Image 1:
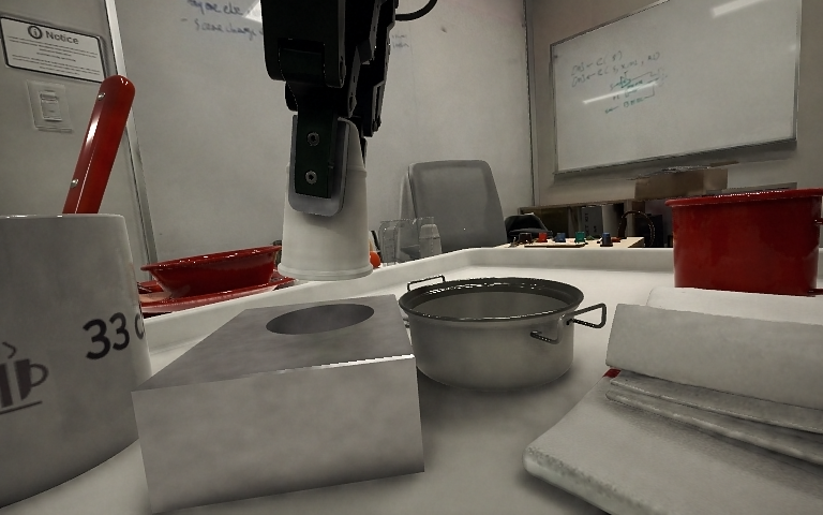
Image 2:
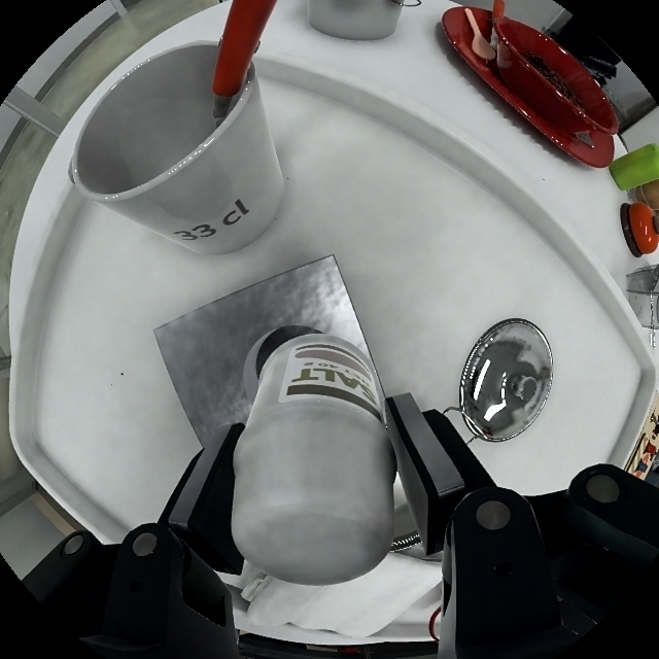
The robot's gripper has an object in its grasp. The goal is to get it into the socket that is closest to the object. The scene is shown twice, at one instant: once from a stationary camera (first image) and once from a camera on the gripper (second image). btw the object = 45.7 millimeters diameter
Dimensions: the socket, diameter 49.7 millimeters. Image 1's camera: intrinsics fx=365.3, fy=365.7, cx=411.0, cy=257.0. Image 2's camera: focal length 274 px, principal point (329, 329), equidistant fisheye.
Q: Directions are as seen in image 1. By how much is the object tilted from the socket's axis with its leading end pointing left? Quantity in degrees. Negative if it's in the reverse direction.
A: +6.3
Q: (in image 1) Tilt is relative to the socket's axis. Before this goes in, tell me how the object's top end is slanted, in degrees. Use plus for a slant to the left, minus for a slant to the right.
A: -6.3°
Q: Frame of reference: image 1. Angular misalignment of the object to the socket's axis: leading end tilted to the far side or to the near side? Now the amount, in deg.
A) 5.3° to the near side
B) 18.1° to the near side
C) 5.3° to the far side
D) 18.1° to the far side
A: C
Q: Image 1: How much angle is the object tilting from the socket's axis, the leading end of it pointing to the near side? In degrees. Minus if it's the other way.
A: -5.3
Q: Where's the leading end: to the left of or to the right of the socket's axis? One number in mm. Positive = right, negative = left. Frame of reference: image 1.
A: +4.6
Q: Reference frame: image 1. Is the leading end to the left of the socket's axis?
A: no
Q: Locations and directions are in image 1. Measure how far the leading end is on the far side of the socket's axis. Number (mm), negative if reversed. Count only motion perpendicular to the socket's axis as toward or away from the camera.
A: +9.1
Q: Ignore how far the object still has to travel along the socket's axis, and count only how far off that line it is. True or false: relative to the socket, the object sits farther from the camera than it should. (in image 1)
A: True
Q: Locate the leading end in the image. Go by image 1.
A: (326, 270)
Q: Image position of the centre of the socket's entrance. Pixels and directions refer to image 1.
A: (321, 317)
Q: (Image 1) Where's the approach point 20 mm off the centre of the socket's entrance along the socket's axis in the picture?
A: (317, 275)
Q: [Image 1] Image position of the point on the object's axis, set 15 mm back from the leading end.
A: (326, 240)
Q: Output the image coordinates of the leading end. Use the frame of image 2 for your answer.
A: (318, 391)
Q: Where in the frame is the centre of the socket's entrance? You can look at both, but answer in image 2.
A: (295, 379)
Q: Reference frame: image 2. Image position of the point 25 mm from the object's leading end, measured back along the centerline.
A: (315, 425)
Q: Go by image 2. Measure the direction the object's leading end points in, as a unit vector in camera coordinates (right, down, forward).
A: [-0.01, -0.20, 0.98]
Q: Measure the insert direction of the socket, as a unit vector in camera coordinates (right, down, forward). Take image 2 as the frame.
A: [-0.04, -0.06, 1.00]
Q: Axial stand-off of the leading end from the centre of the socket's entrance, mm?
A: 20.7 mm
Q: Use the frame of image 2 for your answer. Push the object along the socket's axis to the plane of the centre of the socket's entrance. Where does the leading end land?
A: (318, 379)
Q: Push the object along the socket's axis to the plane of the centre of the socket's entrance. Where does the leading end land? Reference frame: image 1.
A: (331, 311)
